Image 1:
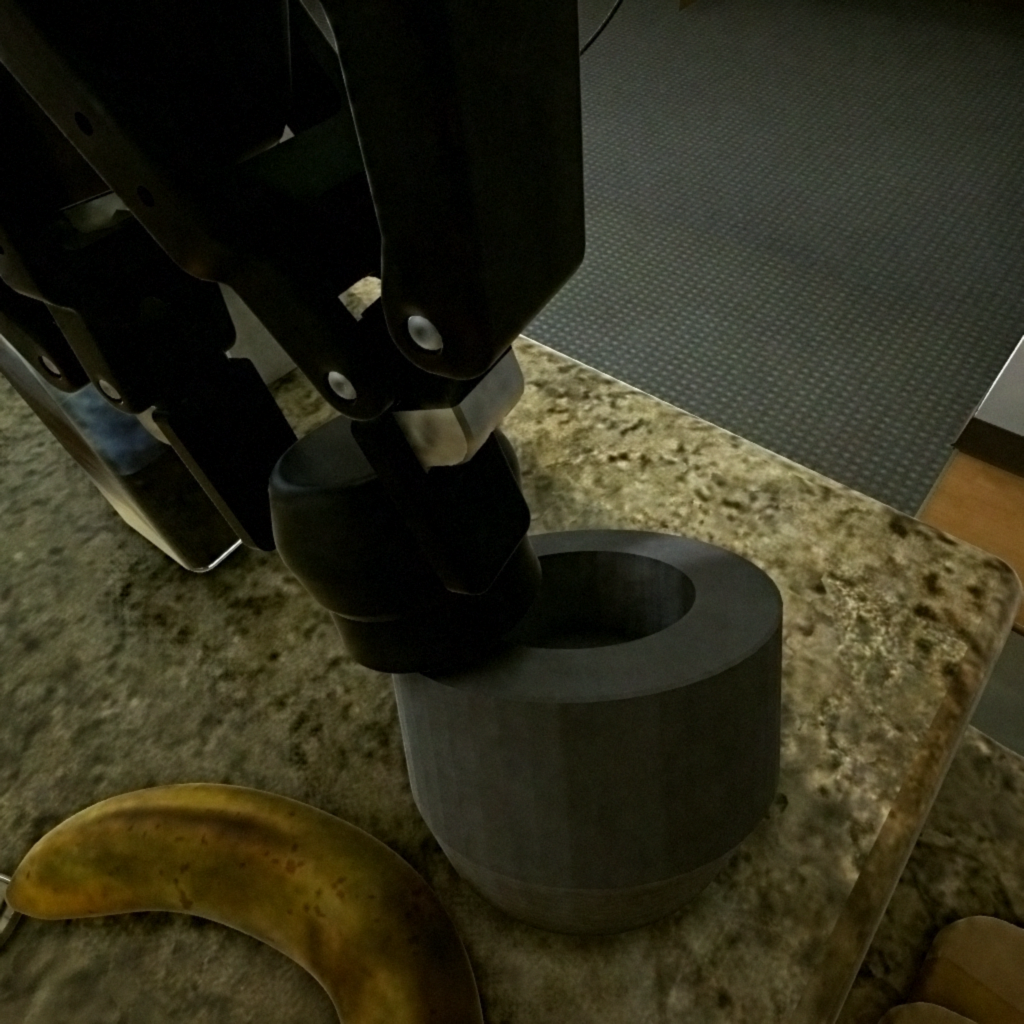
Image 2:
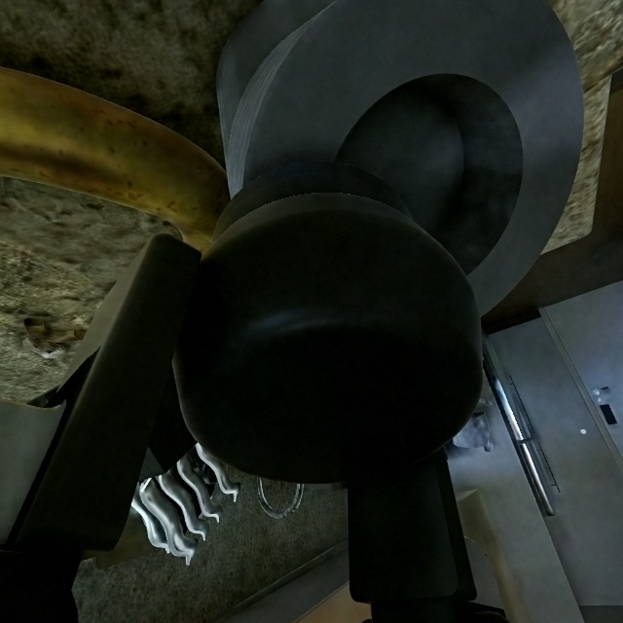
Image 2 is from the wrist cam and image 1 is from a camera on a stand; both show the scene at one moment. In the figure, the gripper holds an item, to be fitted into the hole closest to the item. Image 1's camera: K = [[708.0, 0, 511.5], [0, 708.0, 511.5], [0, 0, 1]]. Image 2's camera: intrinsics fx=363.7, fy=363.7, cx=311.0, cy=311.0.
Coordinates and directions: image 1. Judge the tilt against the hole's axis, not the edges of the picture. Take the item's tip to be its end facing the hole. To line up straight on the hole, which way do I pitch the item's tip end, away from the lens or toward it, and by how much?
Toward the lens, 13°

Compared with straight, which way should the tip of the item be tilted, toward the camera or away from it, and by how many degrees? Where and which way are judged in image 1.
Toward the camera, 13°

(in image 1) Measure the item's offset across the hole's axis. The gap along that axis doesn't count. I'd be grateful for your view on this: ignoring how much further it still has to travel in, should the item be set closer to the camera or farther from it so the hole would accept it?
farther

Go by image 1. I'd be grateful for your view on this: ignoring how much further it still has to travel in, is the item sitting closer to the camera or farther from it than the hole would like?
closer

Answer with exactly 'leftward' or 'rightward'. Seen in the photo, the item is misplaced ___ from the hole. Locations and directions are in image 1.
leftward

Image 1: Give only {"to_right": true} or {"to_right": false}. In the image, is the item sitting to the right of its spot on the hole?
{"to_right": false}
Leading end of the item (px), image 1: (441, 597)
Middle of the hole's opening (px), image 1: (577, 592)
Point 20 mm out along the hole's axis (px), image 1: (571, 516)
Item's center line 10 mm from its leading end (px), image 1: (426, 563)
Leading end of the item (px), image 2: (315, 263)
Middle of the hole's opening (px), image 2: (427, 203)
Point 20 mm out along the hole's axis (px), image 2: (478, 225)
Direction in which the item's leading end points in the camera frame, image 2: [-0.06, -0.66, 0.75]
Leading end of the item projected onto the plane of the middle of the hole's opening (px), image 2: (306, 252)
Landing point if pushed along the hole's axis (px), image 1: (445, 627)
